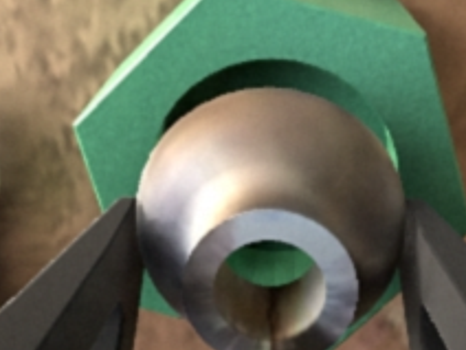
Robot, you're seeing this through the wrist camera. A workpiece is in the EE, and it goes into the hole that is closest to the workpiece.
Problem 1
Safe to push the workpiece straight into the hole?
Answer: Yes. It's lined up and straight, so guide it straight in.
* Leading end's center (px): [270, 207]
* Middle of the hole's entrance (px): [273, 178]
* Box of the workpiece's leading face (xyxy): [142, 84, 398, 321]
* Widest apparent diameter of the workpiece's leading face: 258 px
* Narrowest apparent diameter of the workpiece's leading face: 236 px
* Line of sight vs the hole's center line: 27°
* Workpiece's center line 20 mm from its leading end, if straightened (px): [267, 287]
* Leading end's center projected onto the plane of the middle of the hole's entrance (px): [271, 175]
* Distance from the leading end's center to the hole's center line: 0.6 mm
